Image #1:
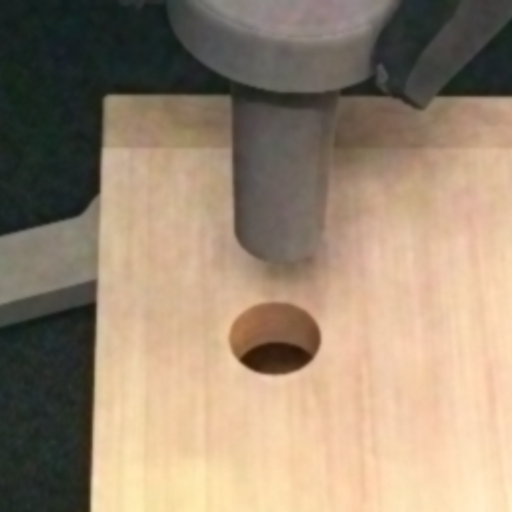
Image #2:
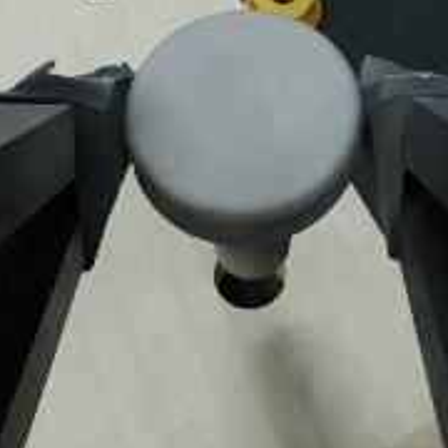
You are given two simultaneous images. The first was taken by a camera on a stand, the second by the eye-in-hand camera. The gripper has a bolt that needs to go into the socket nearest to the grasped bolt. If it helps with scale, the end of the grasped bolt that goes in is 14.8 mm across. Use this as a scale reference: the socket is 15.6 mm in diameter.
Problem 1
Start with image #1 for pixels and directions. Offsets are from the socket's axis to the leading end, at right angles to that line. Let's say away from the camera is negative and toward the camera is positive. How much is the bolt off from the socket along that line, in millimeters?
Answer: -4 mm
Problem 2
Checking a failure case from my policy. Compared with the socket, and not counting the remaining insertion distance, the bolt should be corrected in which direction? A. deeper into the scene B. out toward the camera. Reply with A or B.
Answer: B
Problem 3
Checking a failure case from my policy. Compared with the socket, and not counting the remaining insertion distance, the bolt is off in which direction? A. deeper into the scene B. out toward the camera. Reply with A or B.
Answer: A
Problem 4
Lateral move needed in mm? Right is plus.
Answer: -2 mm
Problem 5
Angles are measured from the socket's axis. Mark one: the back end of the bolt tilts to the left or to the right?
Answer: right
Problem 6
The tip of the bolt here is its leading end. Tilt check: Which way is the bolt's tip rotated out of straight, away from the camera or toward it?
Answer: The tip is rotated 4° toward the camera.
